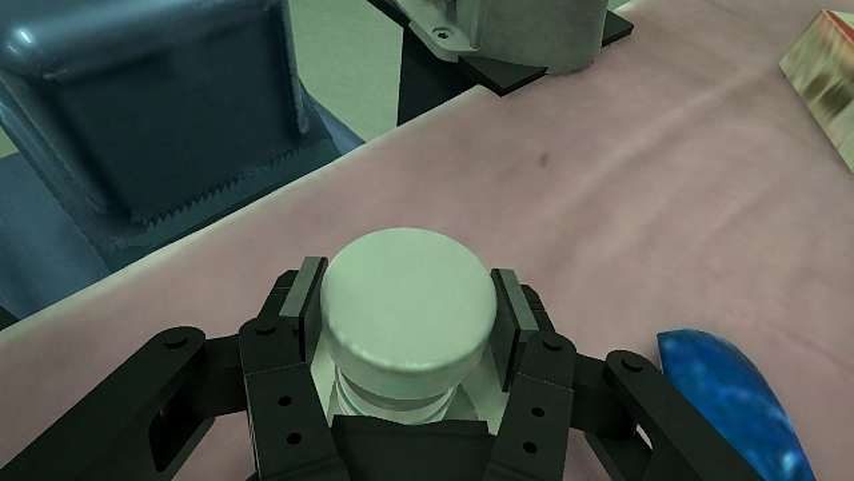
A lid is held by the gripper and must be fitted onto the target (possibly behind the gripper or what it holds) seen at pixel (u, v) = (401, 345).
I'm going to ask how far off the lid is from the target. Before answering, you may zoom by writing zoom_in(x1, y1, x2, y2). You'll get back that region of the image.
zoom_in(230, 160, 540, 470)
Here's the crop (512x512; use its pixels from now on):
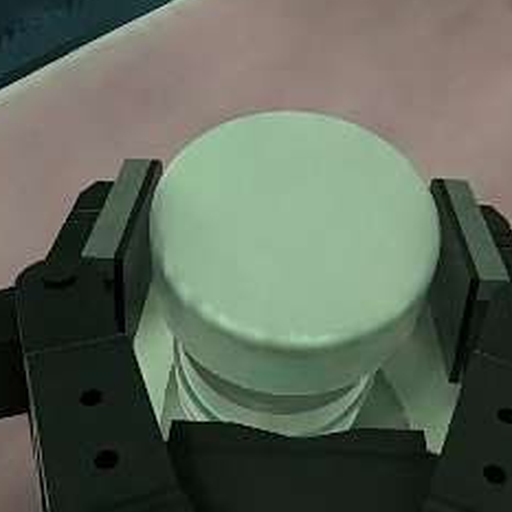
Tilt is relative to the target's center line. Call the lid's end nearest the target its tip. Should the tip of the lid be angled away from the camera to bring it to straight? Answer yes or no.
yes
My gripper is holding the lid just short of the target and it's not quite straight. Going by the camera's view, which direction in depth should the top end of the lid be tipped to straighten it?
Toward the camera
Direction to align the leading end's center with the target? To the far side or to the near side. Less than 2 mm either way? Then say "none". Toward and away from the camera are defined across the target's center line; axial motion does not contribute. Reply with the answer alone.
Near side
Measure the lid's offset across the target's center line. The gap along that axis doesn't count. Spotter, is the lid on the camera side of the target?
No
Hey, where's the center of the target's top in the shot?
[283, 305]
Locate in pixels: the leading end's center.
[290, 267]
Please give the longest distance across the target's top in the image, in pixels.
212 px
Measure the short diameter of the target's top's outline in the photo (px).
201 px
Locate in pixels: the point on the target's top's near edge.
[265, 414]
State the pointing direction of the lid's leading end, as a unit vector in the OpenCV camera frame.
[-0.11, 0.69, 0.71]
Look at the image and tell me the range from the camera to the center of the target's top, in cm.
16.7 cm
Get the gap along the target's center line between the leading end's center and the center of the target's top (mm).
9.6 mm
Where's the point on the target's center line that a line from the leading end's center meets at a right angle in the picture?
[286, 286]
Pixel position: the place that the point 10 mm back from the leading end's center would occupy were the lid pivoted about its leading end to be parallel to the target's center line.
[294, 244]
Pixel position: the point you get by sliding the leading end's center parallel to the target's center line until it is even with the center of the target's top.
[287, 287]
